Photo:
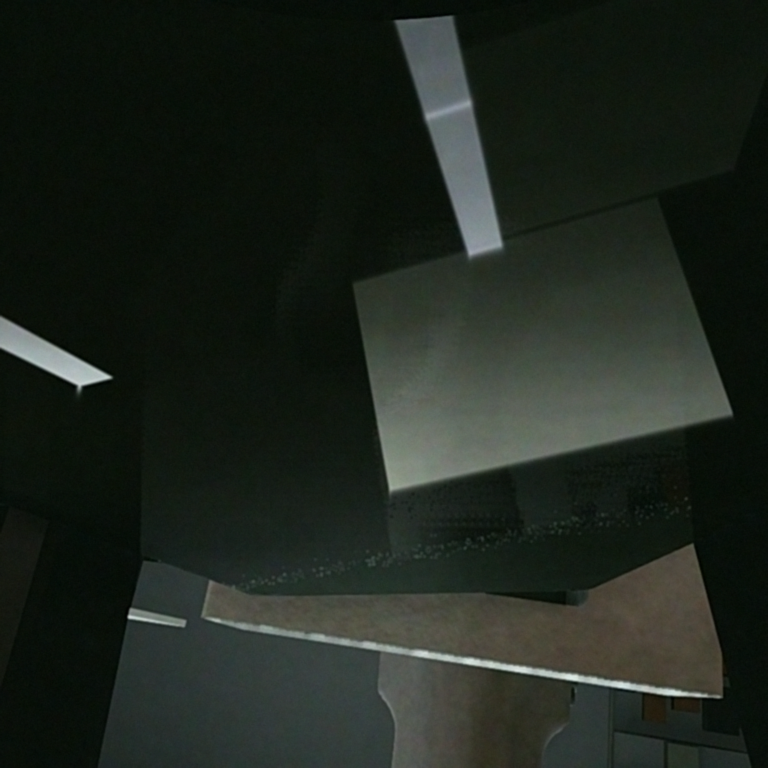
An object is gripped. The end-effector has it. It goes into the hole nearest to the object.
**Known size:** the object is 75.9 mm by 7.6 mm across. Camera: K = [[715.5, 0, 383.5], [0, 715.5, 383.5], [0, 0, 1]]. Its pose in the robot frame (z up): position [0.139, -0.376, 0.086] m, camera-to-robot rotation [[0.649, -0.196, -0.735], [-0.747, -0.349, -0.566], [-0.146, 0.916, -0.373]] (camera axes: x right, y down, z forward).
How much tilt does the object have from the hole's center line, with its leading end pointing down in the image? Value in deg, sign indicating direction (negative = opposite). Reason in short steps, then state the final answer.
Leading end at (420, 576)
50 mm back along its center line: (414, 543)
If it were straight, that would be at (414, 534)
The difference has a component of 9.4 px down in the image
At about 6.3 px/mm, that's 9.4 / 6.3 = 1.5 mm
Its rear end leans asin(1.5 / 50) = 2° that way, so its leading end points up in the image
Answer: -2
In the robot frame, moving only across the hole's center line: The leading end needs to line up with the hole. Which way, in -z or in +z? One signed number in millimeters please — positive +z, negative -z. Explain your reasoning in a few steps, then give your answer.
Move right ≈ 2.4 mm, along [0.70, -0.70, -0.15]
Move down in the image ≈ -4.9 mm, along [0.10, -0.10, 0.99]
z: 2.4 × -0.15 + -4.9 × 0.99 = -5.2 mm
Answer: -5.2
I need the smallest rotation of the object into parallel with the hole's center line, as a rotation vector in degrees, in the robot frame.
[-1, 1, 0]
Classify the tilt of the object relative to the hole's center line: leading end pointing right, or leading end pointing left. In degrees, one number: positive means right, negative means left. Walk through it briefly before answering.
Leading end at (420, 576)
50 mm back along its center line: (414, 543)
If it were straight, that would be at (414, 534)
The difference has a component of 0.2 px left
At about 6.27 px/mm, that's 0.2 / 6.27 = 0.0 mm
Its rear end leans asin(0.0 / 50) = 0° that way
Answer: 0
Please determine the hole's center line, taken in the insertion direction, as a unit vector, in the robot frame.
[-0.71, -0.70, 0.00]
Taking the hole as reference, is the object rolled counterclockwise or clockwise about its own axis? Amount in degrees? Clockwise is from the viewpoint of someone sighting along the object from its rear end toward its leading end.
Counterclockwise, 9°
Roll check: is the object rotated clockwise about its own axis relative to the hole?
No
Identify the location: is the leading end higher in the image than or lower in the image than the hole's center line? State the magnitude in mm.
Lower, 4.9 mm
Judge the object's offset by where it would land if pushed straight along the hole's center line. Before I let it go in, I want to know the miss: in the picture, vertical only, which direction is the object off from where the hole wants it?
Down
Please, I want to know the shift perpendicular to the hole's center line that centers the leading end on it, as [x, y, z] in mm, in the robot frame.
[1.1, -1.2, -5.2]
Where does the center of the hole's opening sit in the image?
(430, 566)
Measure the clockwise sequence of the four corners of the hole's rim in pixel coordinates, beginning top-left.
(284, 527), (589, 569), (587, 608), (277, 563)
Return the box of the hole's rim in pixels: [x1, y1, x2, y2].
[277, 527, 589, 608]
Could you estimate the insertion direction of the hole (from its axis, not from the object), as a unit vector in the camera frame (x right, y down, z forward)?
[0.06, 0.39, 0.92]
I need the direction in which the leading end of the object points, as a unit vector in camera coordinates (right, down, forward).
[0.07, 0.36, 0.93]
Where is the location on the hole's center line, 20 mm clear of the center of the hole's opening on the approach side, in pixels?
(430, 553)
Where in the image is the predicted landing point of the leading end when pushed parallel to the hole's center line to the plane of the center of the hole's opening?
(421, 587)
